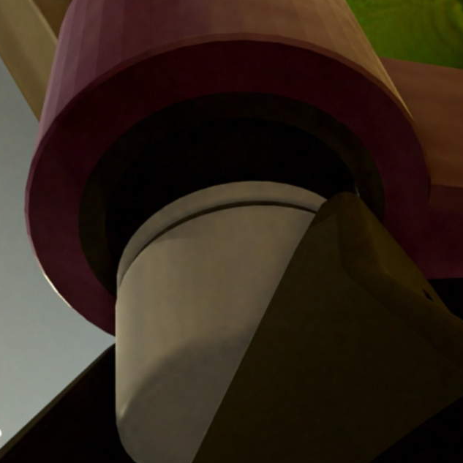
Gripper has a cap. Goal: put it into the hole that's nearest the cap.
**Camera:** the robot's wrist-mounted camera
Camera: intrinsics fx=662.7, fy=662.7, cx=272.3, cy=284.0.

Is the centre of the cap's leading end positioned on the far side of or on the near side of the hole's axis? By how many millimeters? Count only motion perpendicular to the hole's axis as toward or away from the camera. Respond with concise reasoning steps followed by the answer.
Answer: Leading end at (242, 277), hole at (236, 231)
Gap along the axis ≈ 3.5 mm
Pushed straight in, it lands at (239, 258)
Its miss has a component of 27.1 px to the far side
Scale that way ≈ 6.0 px/mm
Offset = 27.1 / 6.0 = 4.5 mm
Answer: 4.5 mm to the far side
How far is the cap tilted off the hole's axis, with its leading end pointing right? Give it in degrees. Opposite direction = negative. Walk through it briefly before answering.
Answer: Leading end at (242, 277)
10 mm back along its center line: (253, 339)
If it were straight, that would be at (251, 336)
The difference has a component of 1.7 px right
At about 8.71 px/mm, that's 1.7 / 8.71 = 0.2 mm
Its back end leans asin(0.2 / 10) = 1° that way, so its leading end points left
Answer: -1
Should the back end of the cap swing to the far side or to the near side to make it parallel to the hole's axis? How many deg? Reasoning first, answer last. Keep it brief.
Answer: Leading end at (242, 277)
10 mm back along its center line: (253, 339)
If it were straight, that would be at (251, 336)
The difference has a component of 3.3 px to the far side
At about 5.76 px/mm, that's 3.3 / 5.76 = 0.6 mm
Its back end leans asin(0.6 / 10) = 3° that way, so its leading end points to the near side
Answer: 3° to the near side
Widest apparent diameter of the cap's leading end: 246 px
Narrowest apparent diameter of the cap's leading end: 170 px
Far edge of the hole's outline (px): (249, 317)
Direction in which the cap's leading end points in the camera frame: [-0.16, -0.72, 0.67]
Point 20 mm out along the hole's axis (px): (255, 354)
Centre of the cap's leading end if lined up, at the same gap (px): (239, 250)
